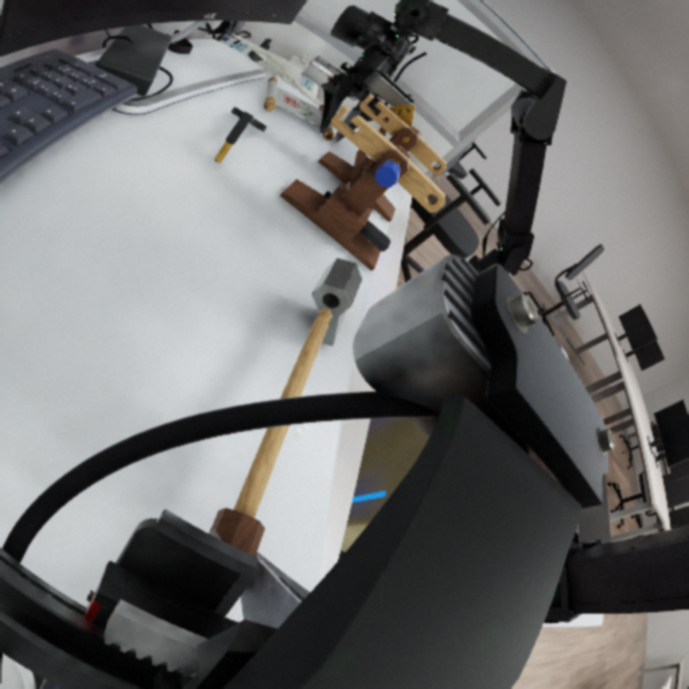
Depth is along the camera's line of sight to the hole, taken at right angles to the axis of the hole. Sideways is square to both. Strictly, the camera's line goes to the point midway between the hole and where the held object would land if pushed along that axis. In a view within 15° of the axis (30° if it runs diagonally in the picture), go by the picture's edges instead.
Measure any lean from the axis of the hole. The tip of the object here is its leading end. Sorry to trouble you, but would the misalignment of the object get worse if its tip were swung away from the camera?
Yes

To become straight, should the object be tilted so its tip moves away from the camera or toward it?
It should be tilted so its tip moves toward the camera.

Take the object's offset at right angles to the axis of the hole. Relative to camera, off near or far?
Far

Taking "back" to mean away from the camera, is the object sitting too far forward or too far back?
too far back

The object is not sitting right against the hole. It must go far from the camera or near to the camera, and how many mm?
Near to the camera, by 6.0 mm.
